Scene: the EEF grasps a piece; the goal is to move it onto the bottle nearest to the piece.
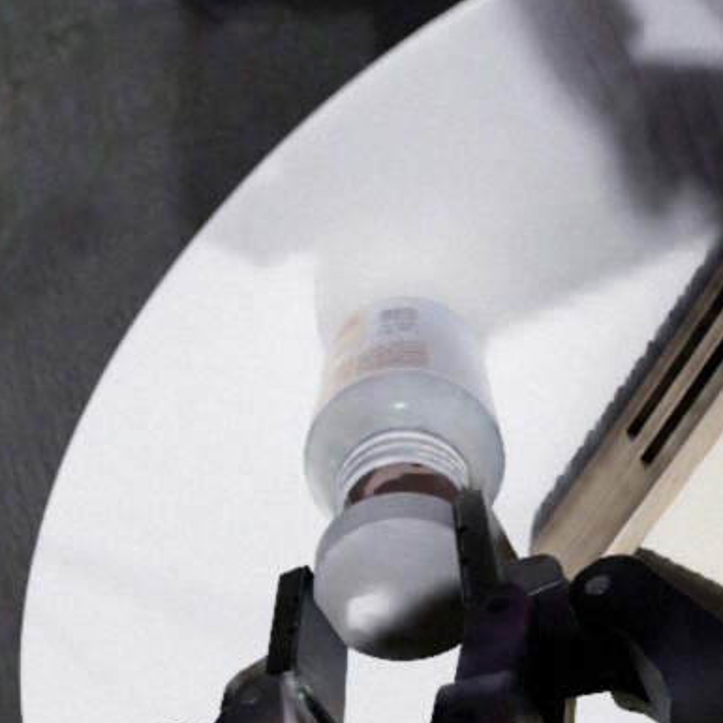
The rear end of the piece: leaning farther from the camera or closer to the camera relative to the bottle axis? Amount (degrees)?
farther, 1°
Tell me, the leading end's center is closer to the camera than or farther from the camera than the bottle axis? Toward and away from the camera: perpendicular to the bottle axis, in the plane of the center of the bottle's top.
closer
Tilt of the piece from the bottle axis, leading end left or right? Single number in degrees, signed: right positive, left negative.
-1
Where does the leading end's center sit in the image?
(402, 566)
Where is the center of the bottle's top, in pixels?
(404, 516)
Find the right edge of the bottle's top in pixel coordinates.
(473, 516)
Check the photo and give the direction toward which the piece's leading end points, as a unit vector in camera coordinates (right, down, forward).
[0.01, -0.51, 0.86]
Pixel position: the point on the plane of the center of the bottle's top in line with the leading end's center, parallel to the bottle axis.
(403, 504)
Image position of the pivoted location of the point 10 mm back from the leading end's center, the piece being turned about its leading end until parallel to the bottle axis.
(402, 592)
